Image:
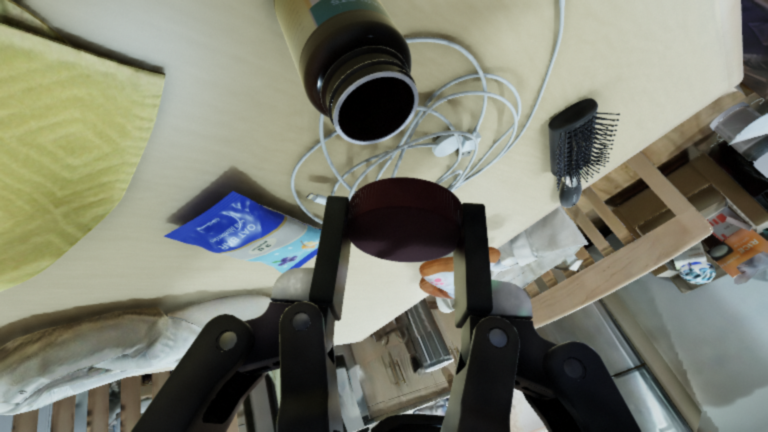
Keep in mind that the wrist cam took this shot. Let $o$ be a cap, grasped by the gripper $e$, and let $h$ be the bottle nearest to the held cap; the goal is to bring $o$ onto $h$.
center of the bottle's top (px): (377, 111)
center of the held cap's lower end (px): (405, 212)
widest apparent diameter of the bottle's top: 92 px
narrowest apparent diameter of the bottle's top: 65 px
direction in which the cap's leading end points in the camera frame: [0.08, -0.84, 0.53]
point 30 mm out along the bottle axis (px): (406, 169)
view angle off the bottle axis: 46°
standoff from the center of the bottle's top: 39.9 mm
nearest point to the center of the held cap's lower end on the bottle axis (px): (417, 190)
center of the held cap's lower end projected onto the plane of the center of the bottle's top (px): (369, 135)

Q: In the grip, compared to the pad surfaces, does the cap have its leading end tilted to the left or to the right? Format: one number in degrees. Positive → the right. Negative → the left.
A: 0

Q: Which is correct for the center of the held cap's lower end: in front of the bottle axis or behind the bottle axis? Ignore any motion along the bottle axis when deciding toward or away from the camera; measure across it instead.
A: behind

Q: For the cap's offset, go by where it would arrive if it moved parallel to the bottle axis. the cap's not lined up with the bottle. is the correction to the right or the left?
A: to the right

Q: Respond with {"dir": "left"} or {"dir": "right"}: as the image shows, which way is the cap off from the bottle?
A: {"dir": "left"}

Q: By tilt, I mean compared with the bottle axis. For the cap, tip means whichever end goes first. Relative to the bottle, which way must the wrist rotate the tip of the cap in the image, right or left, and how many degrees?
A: Left, 23 degrees

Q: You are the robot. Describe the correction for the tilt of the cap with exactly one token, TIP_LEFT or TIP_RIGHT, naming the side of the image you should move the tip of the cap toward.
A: TIP_LEFT

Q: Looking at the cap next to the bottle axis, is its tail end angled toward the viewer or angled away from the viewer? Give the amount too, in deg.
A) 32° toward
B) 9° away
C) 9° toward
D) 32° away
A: C

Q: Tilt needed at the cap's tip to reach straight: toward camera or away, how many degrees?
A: Toward, 9°
